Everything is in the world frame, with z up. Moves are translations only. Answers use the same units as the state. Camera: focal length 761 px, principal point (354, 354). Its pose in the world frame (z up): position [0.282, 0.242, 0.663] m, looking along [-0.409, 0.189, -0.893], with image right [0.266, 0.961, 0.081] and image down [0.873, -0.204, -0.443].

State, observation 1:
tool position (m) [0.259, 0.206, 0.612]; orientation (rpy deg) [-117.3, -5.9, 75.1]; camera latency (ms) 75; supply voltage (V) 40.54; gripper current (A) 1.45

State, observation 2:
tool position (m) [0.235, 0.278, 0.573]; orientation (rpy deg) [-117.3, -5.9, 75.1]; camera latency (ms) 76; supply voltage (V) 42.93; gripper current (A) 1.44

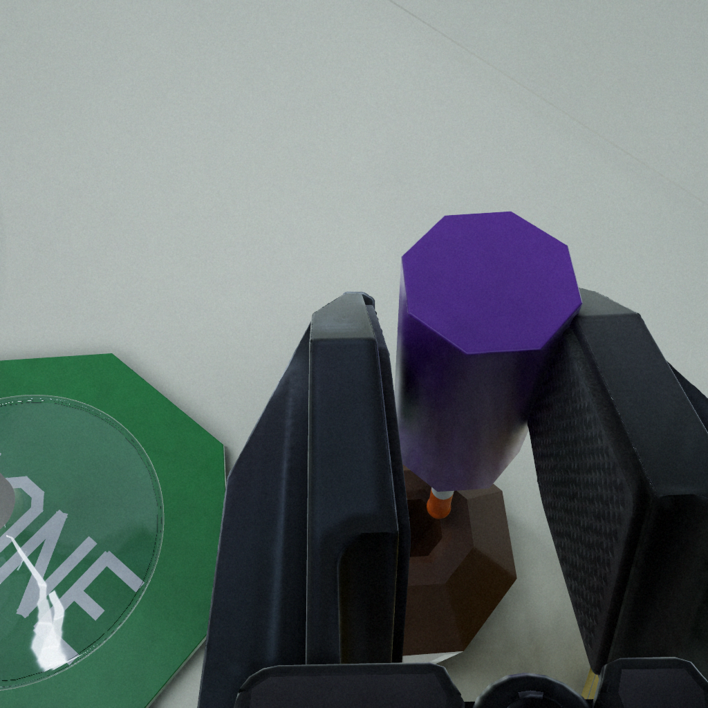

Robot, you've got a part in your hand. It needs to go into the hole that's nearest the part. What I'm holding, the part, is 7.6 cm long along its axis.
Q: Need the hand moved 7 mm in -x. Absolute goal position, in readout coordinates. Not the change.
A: [0.228, 0.278, 0.573]
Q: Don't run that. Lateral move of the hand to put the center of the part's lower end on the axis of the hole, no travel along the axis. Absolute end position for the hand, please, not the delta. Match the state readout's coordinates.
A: [0.236, 0.273, 0.573]
